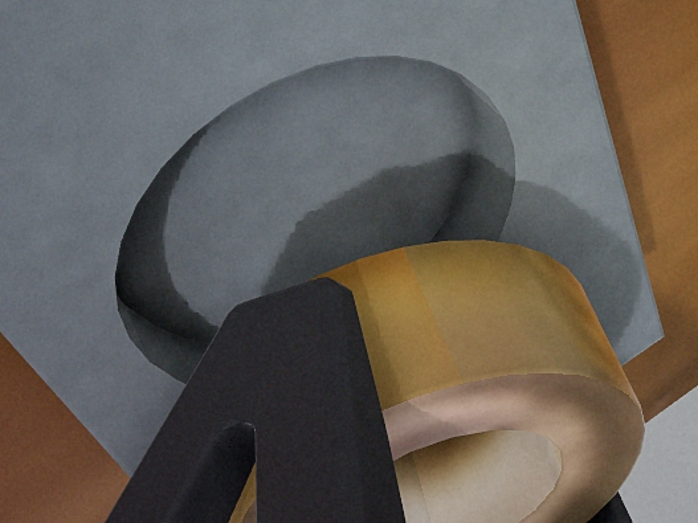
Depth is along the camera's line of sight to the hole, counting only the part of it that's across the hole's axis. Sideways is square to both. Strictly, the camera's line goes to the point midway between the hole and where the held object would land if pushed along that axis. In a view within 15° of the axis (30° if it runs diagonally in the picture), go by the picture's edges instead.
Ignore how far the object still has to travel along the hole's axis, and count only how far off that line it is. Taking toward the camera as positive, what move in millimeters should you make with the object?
13.4 mm

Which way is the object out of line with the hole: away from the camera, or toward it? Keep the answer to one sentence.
It is out of line away from the camera.

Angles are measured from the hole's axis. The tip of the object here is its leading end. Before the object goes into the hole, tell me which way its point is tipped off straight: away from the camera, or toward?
Toward

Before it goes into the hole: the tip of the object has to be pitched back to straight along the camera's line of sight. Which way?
Away from the lens

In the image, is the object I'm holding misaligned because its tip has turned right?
Yes
